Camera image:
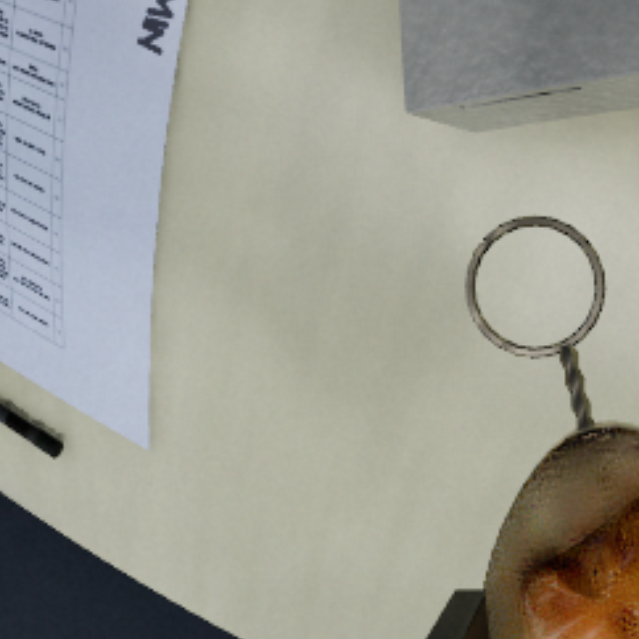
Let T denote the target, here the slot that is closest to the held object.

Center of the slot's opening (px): (519, 97)
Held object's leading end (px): (528, 216)
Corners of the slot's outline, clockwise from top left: (456, 107), (580, 86), (584, 88), (461, 109)
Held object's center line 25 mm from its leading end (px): (540, 353)
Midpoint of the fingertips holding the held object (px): (616, 629)
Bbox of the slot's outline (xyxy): [456, 86, 584, 109]
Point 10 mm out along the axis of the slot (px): (523, 146)
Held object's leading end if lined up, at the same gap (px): (530, 220)
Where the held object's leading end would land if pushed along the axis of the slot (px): (516, 81)

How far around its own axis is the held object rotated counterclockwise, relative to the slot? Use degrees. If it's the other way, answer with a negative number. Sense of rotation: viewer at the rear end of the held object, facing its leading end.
-11

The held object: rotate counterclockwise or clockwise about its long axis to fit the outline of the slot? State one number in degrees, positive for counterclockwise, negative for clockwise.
11

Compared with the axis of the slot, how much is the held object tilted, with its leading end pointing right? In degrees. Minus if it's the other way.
1

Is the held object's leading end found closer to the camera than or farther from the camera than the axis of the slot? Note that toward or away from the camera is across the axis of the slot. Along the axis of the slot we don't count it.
Closer
